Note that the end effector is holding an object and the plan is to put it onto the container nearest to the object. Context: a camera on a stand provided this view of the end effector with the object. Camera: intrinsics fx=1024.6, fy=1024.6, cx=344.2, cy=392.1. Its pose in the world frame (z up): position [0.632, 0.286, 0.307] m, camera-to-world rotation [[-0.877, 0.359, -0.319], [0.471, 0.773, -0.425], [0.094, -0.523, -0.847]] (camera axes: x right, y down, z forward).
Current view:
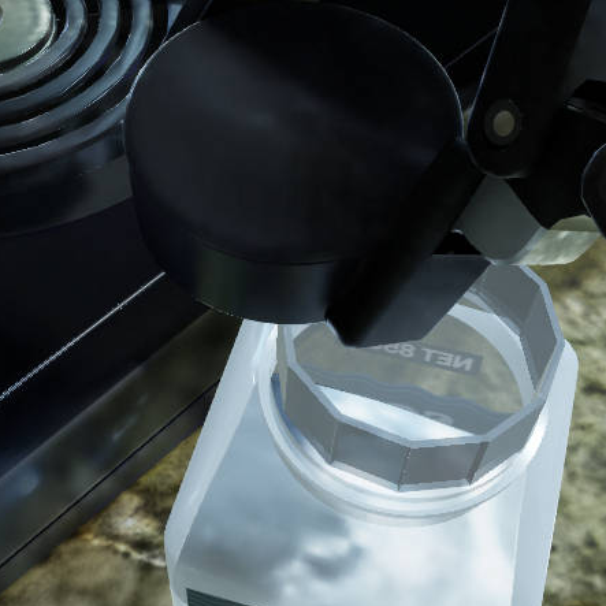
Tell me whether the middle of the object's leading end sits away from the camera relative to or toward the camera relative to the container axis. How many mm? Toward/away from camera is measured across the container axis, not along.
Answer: 19.2 mm away
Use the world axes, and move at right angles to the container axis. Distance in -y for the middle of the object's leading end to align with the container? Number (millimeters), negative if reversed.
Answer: -30.7
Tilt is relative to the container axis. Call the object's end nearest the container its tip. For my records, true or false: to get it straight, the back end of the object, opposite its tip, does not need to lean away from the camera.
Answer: False
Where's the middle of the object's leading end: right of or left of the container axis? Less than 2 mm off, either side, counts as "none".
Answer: left
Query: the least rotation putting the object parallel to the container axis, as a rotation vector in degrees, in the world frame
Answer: [1, -4, 0]
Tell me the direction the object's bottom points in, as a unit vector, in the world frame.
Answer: [-0.07, -0.02, -1.00]
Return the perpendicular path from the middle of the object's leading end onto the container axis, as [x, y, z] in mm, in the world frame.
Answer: [-9.7, 30.7, 0.0]
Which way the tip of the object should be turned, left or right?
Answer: It should be turned to the left.
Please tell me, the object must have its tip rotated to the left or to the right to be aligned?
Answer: To the left.
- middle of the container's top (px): (422, 322)
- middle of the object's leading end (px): (293, 194)
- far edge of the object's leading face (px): (316, 81)
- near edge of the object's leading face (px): (266, 324)
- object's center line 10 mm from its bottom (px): (293, 155)
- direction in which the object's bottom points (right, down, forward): [-0.04, 0.48, 0.88]
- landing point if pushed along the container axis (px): (291, 214)
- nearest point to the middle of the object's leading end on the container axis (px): (428, 303)
